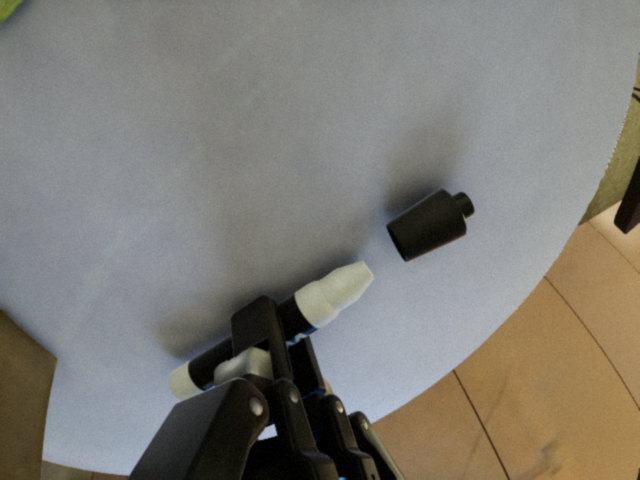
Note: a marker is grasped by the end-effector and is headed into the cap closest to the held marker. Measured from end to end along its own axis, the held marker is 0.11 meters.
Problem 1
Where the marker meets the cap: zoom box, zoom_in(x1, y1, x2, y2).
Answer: zoom_in(270, 160, 460, 350)
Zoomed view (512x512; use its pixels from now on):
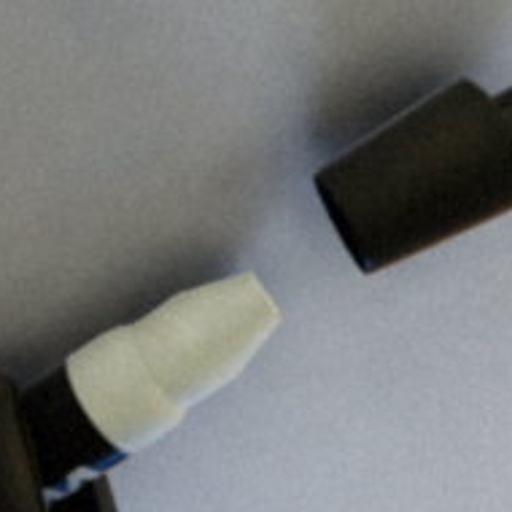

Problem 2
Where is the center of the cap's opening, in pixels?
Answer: (341, 222)

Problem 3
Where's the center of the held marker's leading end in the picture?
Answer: (265, 294)

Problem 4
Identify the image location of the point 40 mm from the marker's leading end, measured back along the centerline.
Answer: (42, 442)

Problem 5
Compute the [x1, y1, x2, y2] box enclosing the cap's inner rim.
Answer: [315, 173, 369, 272]

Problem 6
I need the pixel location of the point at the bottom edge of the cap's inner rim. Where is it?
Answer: (368, 273)

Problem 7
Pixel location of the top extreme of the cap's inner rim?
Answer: (315, 173)

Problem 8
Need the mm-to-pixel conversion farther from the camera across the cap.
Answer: 0.9

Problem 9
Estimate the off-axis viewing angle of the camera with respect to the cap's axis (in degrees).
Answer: 83°

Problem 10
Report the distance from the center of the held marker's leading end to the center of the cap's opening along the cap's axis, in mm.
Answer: 13.2 mm

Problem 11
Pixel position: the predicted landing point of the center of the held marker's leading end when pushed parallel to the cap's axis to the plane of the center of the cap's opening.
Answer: (348, 251)

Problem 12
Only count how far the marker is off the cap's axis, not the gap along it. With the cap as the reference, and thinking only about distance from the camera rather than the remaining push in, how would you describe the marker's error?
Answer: Further from the camera than the target

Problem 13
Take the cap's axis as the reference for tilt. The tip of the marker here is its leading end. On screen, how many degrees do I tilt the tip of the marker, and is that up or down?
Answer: 7°, down

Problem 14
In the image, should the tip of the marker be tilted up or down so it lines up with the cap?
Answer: down

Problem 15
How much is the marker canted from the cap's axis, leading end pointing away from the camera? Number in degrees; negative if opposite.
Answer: -3
